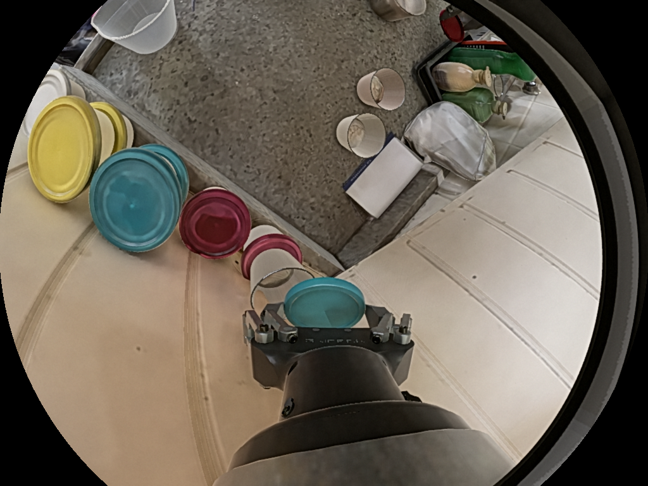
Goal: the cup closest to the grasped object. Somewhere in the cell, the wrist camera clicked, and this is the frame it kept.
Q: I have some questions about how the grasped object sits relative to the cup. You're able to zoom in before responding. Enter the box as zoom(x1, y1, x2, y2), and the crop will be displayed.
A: zoom(210, 210, 440, 440)
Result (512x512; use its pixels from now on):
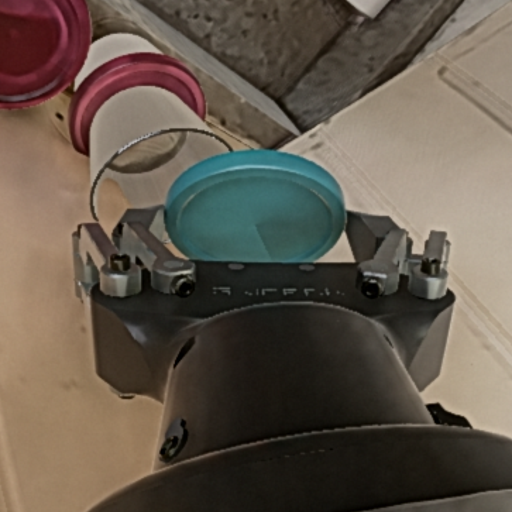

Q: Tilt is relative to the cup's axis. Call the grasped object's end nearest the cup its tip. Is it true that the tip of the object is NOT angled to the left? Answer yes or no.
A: yes

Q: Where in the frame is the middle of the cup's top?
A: [167, 193]

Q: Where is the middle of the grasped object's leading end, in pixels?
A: [255, 214]

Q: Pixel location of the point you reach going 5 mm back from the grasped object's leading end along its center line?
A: [255, 222]

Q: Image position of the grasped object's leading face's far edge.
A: [274, 261]

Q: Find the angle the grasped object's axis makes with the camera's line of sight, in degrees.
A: 51°

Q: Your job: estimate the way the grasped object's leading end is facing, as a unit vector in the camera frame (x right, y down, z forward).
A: [-0.02, -0.57, 0.82]

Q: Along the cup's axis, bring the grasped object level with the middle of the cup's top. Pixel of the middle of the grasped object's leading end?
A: [226, 169]

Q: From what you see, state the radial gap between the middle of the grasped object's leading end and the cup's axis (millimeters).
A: 31.4 mm
